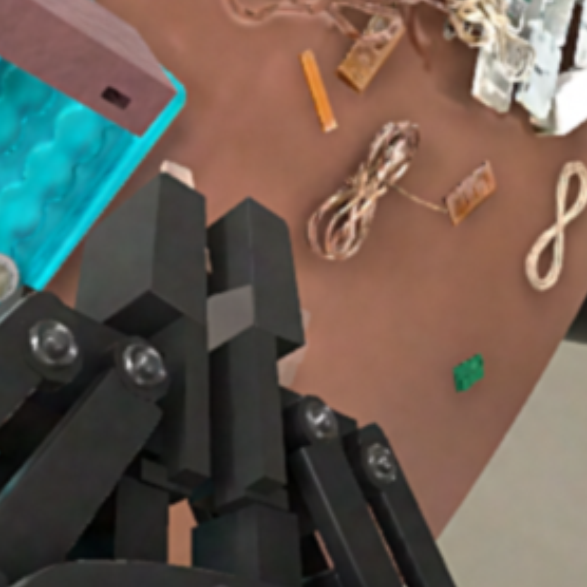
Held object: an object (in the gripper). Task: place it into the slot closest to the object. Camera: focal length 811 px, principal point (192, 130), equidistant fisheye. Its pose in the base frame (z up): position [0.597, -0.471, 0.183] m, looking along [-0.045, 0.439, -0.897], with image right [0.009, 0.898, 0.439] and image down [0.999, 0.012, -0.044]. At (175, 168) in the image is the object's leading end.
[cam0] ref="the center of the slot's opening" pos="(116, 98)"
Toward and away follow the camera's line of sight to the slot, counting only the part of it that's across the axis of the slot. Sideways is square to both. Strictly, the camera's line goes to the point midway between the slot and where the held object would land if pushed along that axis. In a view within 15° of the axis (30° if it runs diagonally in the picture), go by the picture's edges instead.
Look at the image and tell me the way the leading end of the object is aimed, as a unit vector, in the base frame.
[-0.57, 0.25, -0.78]
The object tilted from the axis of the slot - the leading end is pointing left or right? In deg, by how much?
Hard to tell from this view: probably between 8.0° left and 29.0° right. I'd look again from closer, or from another side.
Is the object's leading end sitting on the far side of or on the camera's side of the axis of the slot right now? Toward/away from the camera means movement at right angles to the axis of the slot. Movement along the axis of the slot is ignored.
Far side
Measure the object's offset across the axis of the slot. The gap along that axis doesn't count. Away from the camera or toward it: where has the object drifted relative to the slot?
Away from it
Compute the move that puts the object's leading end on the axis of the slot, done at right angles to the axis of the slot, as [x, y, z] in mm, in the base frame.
[-0.6, -3.8, 0.1]
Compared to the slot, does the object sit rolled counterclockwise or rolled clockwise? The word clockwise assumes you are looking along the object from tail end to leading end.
Counterclockwise
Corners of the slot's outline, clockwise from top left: (108, 85), (132, 99), (123, 110), (99, 96)
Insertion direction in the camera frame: [-0.32, -0.49, 0.81]
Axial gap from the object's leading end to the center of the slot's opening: 20 mm
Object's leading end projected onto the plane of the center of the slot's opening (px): (138, 102)
